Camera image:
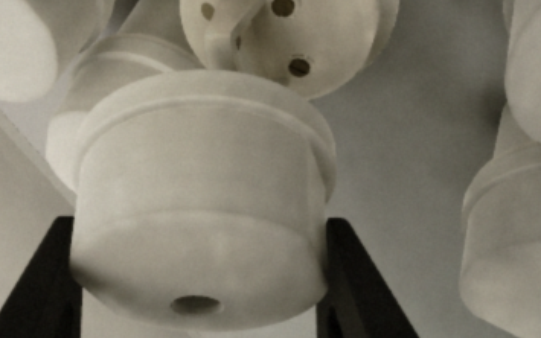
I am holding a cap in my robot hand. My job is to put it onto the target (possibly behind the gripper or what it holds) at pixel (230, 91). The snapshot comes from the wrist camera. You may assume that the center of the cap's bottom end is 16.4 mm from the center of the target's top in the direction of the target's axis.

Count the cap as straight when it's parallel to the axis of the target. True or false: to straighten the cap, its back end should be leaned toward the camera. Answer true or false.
false
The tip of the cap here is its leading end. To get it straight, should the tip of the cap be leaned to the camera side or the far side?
Lean it 4° to the camera side.
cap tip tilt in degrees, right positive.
-18
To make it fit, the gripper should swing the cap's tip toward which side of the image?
Right
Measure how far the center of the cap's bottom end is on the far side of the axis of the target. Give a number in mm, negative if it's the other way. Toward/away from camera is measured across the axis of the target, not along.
+4.1
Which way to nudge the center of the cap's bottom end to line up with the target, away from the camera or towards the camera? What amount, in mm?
towards, 4.1 mm
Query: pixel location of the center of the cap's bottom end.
(201, 162)
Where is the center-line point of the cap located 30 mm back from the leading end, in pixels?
(196, 300)
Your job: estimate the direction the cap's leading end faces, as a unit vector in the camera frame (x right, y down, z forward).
[0.08, -0.86, 0.50]
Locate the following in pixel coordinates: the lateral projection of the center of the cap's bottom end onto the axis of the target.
(202, 149)
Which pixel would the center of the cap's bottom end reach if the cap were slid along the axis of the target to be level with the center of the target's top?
(228, 105)
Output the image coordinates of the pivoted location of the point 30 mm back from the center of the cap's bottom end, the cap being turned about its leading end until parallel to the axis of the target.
(142, 288)
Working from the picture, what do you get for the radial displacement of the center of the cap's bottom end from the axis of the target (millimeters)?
4.2 mm
